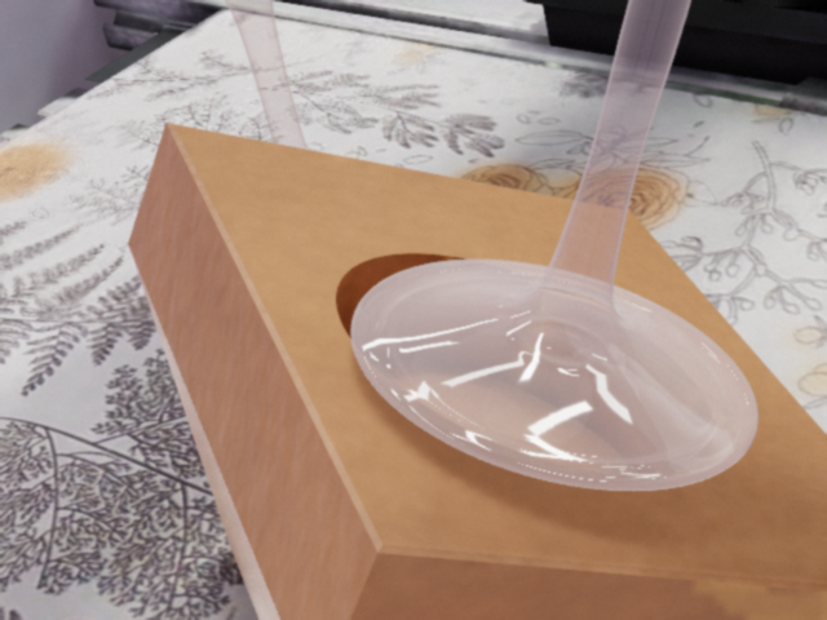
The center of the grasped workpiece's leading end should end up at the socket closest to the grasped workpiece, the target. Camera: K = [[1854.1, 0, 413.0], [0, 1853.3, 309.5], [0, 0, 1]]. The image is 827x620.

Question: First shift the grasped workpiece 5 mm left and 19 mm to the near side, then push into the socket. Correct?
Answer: No. That move goes the wrong way. Tilt the grasped workpiece's tail end 7° right and 5° to the far side, pivoting on its leading end. Shift the grasped workpiece 5 mm left and 19 mm to the far side. Then push it straight in.
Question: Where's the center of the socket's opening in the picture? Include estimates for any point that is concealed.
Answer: (527, 356)
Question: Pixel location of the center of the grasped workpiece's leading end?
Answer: (553, 371)
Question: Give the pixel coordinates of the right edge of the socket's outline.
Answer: (714, 437)
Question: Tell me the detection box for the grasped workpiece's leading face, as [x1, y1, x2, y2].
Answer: [349, 268, 753, 494]
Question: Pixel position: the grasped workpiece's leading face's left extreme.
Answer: (357, 309)
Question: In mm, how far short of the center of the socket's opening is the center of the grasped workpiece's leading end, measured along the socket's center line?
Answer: 8 mm
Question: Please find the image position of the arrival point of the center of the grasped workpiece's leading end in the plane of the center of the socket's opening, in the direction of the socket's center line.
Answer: (536, 411)
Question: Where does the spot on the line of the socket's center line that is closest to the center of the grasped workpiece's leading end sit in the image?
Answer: (543, 318)
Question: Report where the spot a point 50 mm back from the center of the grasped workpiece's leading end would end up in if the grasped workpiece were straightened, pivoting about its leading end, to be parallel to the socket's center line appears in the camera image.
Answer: (669, 105)
